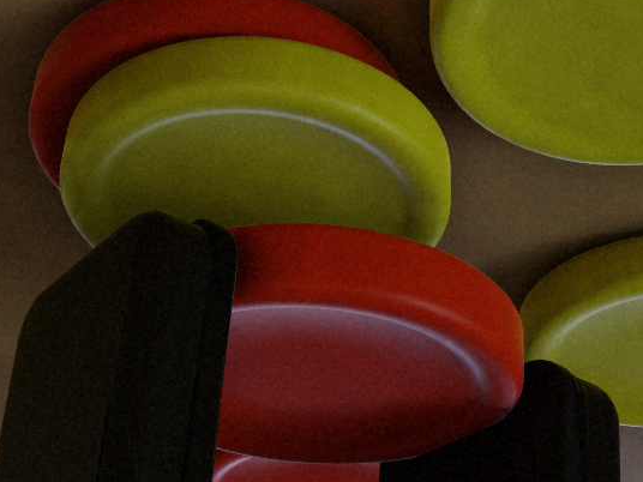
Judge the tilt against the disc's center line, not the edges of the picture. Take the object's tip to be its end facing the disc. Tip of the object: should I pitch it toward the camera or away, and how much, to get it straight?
Away, 4°
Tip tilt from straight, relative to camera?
4° toward the camera.
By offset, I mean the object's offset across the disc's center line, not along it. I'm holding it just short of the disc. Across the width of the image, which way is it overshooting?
To the right.
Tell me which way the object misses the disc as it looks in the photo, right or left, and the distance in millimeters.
Right, 5 millimeters
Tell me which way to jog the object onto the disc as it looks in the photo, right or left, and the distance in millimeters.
Left, 5 millimeters
